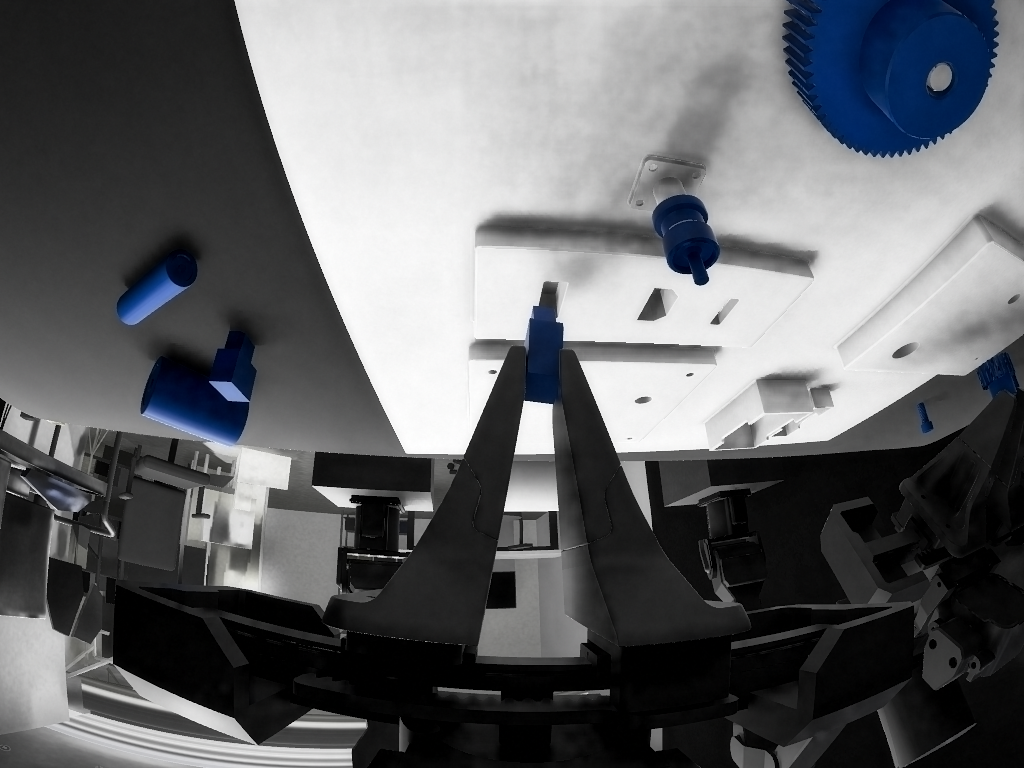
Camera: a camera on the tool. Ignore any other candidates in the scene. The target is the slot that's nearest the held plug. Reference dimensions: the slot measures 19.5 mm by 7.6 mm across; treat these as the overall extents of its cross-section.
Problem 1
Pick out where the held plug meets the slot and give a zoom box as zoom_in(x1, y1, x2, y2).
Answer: zoom_in(370, 220, 630, 480)
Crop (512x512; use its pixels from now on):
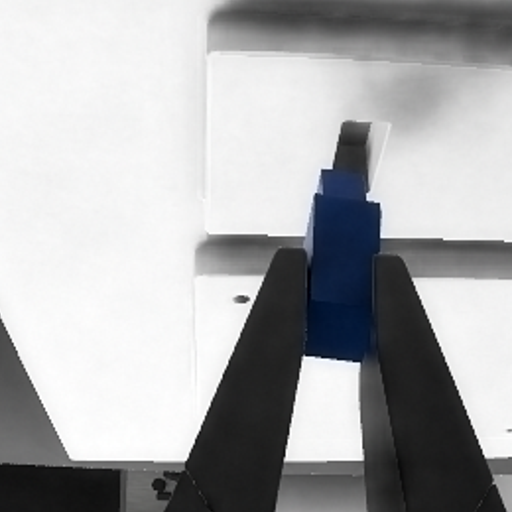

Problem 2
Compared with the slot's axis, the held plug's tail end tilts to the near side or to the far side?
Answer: Near side

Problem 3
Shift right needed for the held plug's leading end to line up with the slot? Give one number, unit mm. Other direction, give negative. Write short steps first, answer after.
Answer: Leading end at (331, 222), slot at (357, 159)
Gap along the axis ≈ 12.9 mm
Pushed straight in, it lands at (326, 154)
Its miss has a component of 30.3 px left
Scale that way ≈ 6.15 px/mm
Offset = 30.3 / 6.15 = 4.9 mm
Final answer: 4.9

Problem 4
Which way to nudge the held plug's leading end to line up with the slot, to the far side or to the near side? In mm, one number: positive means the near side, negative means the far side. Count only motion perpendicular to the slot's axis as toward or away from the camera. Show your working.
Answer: Leading end at (331, 222), slot at (357, 159)
Gap along the axis ≈ 12.9 mm
Pushed straight in, it lands at (326, 154)
Its miss has a component of 6.7 px to the near side
Scale that way ≈ 3.62 px/mm
Offset = 6.7 / 3.62 = 1.9 mm
Final answer: -1.9

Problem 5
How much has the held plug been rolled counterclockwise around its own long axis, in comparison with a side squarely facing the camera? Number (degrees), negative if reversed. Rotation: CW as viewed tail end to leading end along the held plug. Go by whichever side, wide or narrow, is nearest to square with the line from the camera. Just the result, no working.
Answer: -13

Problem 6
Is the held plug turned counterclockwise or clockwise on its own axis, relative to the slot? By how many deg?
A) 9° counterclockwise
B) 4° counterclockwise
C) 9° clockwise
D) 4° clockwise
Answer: D

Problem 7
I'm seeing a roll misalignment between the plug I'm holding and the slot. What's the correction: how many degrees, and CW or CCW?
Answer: 4° CCW

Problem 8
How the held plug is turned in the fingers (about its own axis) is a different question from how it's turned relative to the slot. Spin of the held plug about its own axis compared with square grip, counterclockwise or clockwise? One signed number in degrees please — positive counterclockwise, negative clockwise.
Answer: -6
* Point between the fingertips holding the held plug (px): (329, 266)
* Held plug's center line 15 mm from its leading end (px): (334, 280)
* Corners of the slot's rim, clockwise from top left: (342, 121), (391, 123), (370, 193), (326, 191)
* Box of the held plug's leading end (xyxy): [300, 168, 363, 271]
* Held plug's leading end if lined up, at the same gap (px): (363, 225)
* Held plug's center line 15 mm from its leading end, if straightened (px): (337, 309)
